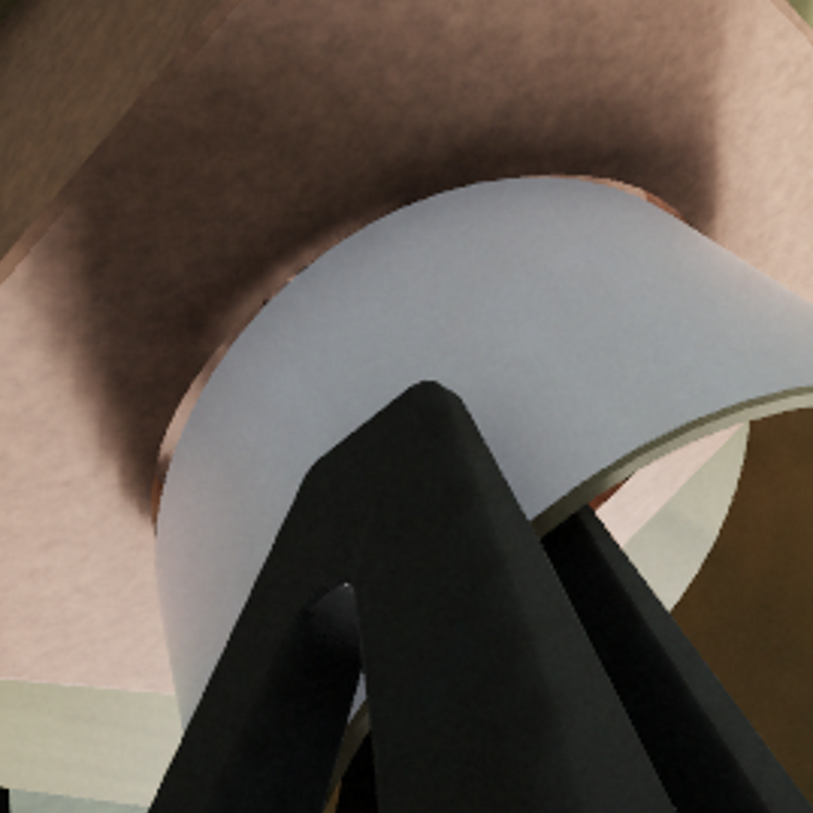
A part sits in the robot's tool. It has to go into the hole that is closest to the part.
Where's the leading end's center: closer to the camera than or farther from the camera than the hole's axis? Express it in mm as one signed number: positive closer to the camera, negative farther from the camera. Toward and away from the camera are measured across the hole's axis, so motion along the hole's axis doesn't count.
4
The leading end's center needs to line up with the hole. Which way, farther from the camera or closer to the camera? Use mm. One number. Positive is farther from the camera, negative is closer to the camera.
4
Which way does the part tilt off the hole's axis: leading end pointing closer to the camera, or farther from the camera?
Farther
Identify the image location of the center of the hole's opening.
(462, 423)
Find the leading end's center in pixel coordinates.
(492, 488)
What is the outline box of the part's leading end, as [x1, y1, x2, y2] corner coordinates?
[155, 177, 758, 776]
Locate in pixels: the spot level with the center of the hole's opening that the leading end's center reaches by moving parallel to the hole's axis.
(451, 410)
